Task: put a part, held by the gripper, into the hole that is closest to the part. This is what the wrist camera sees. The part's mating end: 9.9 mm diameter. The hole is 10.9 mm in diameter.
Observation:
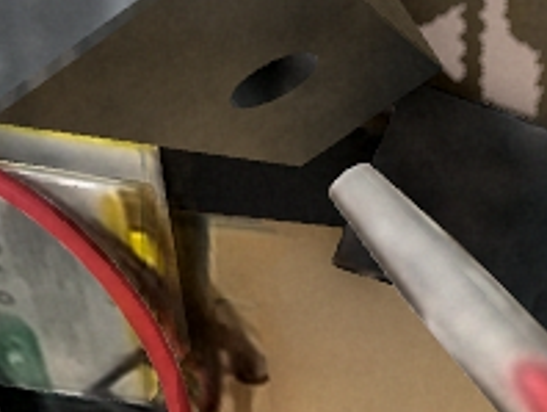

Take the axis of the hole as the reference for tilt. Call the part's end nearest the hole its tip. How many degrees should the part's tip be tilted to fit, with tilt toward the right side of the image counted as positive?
7°
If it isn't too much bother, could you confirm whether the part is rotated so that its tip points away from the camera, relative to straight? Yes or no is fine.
Yes
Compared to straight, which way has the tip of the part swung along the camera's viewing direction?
Away from the camera
